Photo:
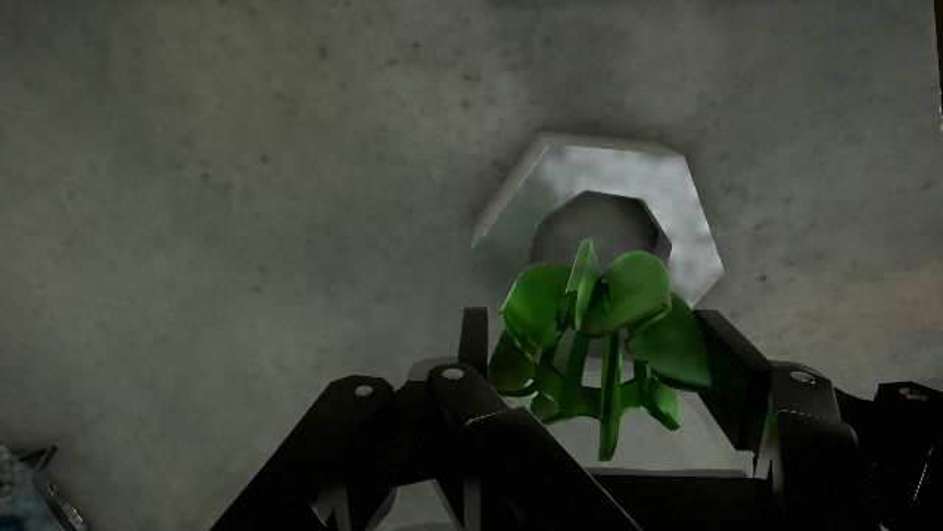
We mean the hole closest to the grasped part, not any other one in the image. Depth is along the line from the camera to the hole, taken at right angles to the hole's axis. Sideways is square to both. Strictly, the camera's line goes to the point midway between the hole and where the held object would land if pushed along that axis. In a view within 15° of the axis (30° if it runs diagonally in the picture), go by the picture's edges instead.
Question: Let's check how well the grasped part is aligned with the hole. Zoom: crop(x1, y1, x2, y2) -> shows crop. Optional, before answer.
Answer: crop(440, 130, 760, 450)
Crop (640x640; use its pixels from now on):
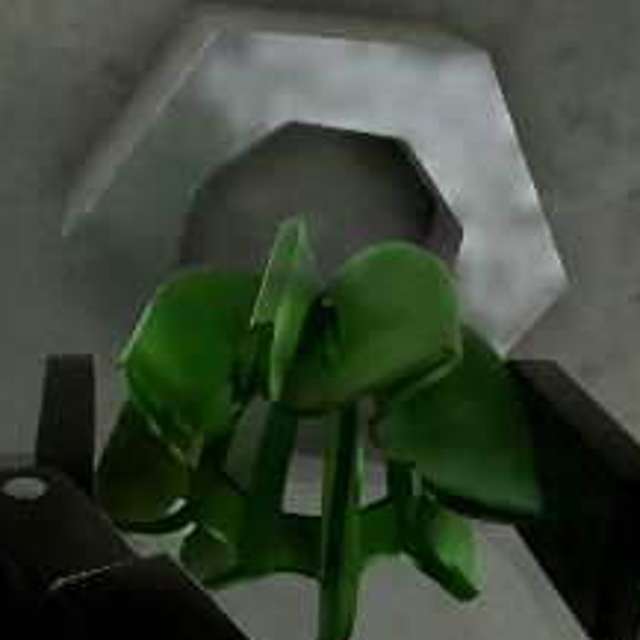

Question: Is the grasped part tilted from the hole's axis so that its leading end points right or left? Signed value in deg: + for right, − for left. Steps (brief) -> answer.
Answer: Leading end at [326, 302]
50 mm back along its center line: [297, 510]
If it were straight, that would be at [399, 446]
The difference has a component of 121.5 px left
At about 7.81 px/mm, that's 121.5 / 7.81 = 15.6 mm
Its rear end leans asin(15.6 / 50) = 18° that way, so its leading end points right
Answer: 18

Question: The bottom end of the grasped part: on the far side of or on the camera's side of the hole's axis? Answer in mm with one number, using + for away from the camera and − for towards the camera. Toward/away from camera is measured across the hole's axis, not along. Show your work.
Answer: Leading end at [326, 302], hole at [314, 262]
Gap along the axis ≈ 12.9 mm
Pushed straight in, it lands at [313, 275]
Its miss has a component of 11.4 px away from the camera
Scale that way ≈ 5.19 px/mm
Offset = 11.4 / 5.19 = 2.2 mm
Answer: 2.2

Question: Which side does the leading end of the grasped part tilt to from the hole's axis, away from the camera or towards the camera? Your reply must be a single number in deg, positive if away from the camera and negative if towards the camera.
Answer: -5

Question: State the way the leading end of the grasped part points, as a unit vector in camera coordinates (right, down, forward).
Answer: [0.27, -0.53, 0.80]

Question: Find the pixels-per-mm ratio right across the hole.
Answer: 5.7

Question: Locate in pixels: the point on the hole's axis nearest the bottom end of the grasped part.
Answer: [327, 288]

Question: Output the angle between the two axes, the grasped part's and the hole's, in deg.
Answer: 19
